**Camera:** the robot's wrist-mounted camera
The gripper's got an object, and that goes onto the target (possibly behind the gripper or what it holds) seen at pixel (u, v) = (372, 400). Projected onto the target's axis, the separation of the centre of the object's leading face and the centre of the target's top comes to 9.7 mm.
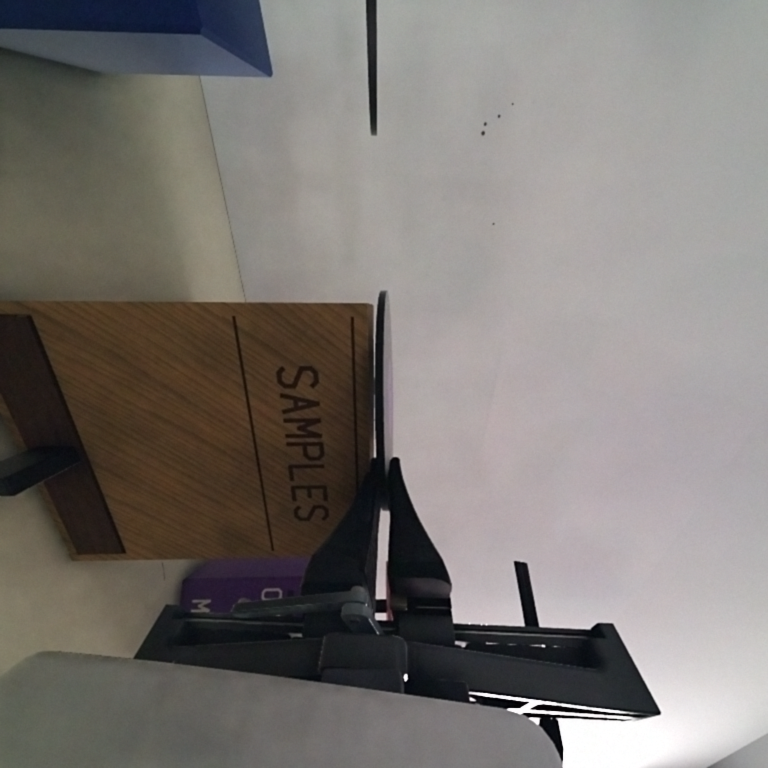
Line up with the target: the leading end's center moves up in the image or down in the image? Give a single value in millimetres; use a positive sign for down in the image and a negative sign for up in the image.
1.8
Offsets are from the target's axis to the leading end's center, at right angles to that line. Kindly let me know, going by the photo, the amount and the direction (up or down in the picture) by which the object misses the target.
Up, 1.8 mm
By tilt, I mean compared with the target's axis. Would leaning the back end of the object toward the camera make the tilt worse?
Yes
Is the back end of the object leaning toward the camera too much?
Yes
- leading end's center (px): (384, 398)
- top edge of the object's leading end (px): (383, 299)
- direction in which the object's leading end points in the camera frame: [-1.00, 0.01, 0.06]
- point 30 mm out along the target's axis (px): (408, 400)
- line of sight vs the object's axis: 86°
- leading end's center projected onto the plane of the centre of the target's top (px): (371, 398)
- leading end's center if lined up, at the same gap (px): (384, 400)
